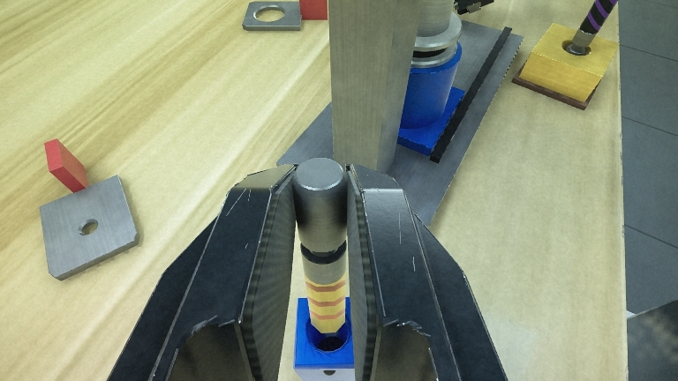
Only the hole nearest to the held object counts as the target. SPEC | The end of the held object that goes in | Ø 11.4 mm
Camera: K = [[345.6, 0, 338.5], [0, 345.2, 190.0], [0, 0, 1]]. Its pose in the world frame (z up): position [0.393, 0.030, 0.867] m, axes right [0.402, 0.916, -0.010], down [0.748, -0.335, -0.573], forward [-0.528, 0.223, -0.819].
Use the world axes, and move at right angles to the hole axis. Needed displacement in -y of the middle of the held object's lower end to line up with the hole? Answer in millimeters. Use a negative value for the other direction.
+1.1
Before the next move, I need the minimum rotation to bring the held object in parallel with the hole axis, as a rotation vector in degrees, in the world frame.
[4, 9, 0]
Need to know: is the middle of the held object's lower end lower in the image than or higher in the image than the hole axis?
Higher
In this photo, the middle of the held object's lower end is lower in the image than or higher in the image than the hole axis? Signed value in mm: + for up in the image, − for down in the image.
+3.1
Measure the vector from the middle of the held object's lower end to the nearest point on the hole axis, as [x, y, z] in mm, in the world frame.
[2.9, -1.1, 0.0]
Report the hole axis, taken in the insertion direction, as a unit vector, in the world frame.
[0.00, 0.00, -1.00]
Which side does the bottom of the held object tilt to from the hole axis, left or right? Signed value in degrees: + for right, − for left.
-0.2
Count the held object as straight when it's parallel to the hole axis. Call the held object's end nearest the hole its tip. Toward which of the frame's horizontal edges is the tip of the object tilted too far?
Toward the bottom edge
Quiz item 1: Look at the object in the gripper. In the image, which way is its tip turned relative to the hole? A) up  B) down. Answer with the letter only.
B
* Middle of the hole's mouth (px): [328, 329]
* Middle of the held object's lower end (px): [327, 316]
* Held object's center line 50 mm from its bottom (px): [322, 222]
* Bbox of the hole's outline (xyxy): [307, 307, 350, 352]
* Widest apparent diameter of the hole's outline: 45 px
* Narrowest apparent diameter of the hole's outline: 43 px
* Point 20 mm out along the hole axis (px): [326, 312]
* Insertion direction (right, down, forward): [0.01, 0.57, 0.82]
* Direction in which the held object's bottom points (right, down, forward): [0.01, 0.71, 0.70]
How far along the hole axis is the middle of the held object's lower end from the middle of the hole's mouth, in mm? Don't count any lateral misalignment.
Unclear from nearly end-on: roughly 0 to 8 mm. A side view would settle it.
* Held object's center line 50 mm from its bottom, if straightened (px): [319, 255]
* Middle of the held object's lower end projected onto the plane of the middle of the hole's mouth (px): [328, 319]
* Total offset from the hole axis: 3.1 mm
